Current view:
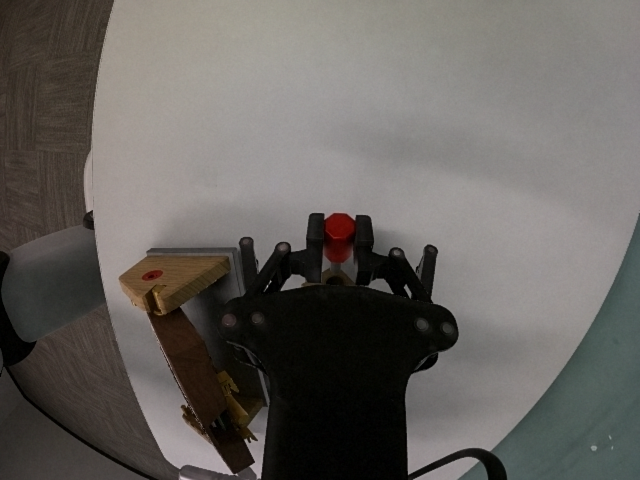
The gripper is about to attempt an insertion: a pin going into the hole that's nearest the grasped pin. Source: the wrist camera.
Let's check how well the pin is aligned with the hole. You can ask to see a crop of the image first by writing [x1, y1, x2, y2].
[290, 220, 390, 320]
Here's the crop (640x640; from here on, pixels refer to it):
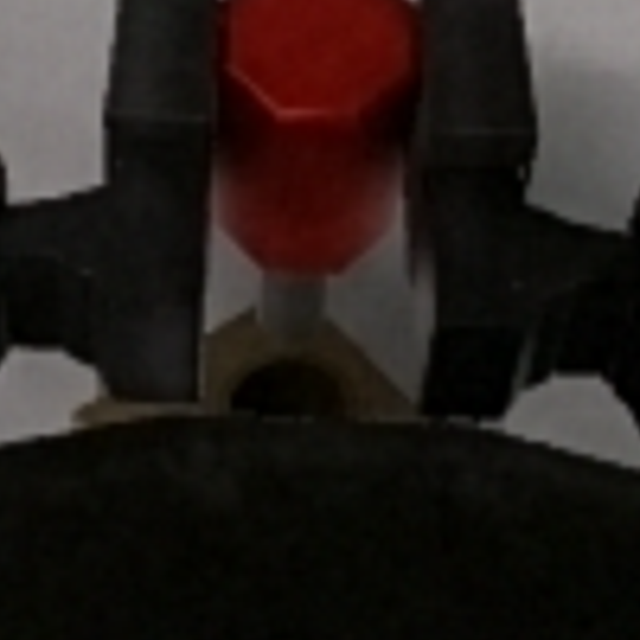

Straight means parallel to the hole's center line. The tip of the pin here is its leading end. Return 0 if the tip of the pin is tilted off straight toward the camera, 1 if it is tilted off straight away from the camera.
1

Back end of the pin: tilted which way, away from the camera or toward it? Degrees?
Toward the camera, 15°

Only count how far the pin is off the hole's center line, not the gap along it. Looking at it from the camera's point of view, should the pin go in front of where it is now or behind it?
front

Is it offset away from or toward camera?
Away

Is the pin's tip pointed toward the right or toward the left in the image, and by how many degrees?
Toward the left, 4°
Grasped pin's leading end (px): (289, 317)
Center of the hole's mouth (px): (287, 405)
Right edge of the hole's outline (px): (345, 402)
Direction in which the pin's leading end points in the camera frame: [0.00, 0.49, 0.87]
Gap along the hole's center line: 8.8 mm
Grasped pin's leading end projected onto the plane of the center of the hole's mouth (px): (292, 369)
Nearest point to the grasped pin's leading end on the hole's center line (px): (284, 355)
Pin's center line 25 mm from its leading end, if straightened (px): (280, 150)
